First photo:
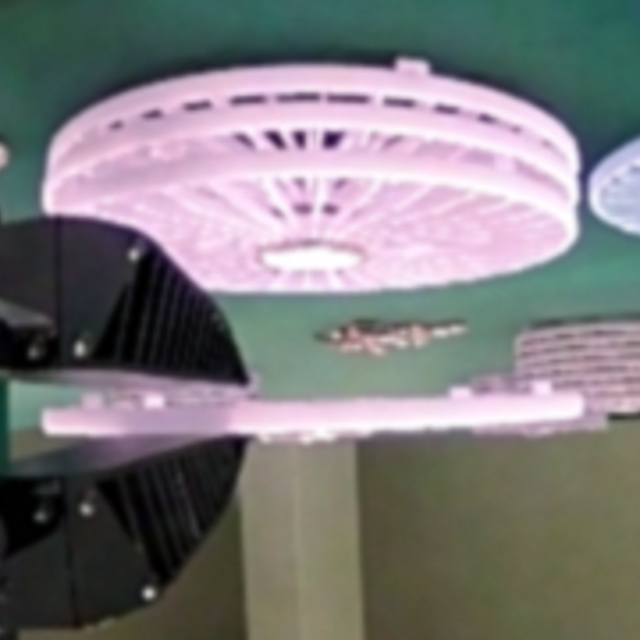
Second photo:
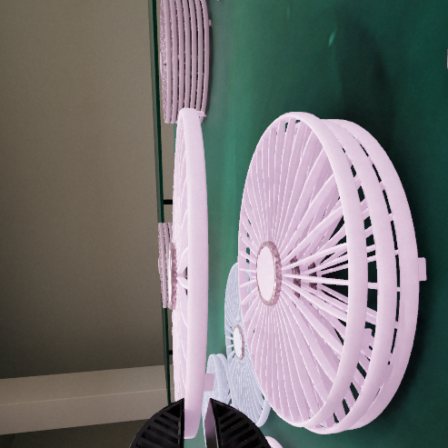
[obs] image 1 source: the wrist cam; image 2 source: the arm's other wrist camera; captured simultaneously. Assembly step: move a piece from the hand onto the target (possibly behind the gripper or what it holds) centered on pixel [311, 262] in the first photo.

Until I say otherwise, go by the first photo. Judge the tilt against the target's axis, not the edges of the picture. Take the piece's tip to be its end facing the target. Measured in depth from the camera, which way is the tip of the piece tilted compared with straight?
Toward the camera
